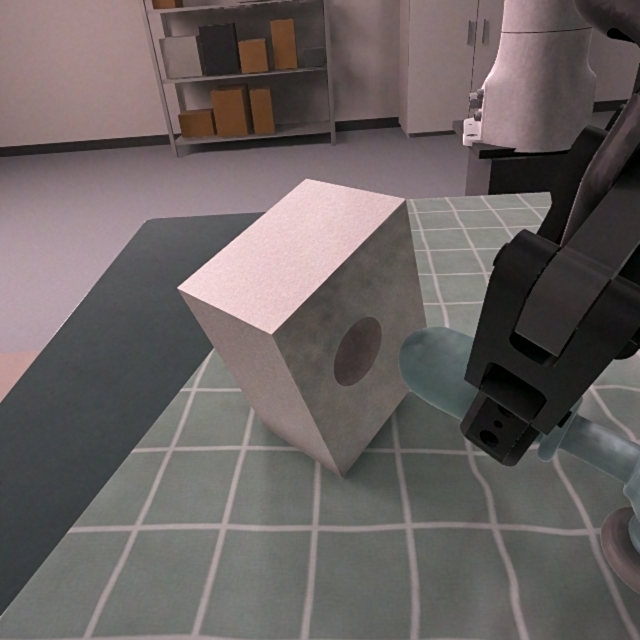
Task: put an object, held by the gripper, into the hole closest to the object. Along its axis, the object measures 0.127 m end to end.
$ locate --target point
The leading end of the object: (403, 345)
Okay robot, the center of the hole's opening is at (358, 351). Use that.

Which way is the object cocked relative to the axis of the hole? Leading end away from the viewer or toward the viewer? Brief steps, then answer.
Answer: If it were straight, the object would be seen about 63° from end-on
It's seen about 68° from end-on
Its rear end leans 68 - 63 = 5° away from the viewer, so its leading end points toward the viewer
Final answer: Toward
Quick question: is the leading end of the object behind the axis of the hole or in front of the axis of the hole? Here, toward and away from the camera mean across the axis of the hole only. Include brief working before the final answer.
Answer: Leading end at (403, 345), hole at (358, 351)
Gap along the axis ≈ 14.3 mm
Pushed straight in, it lands at (376, 334)
Its miss has a component of 9.2 px away from the viewer
Scale that way ≈ 1.19 px/mm
Offset = 9.2 / 1.19 = 7.7 mm
Final answer: Behind
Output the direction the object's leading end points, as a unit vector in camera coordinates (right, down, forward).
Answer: [-0.74, -0.41, 0.53]
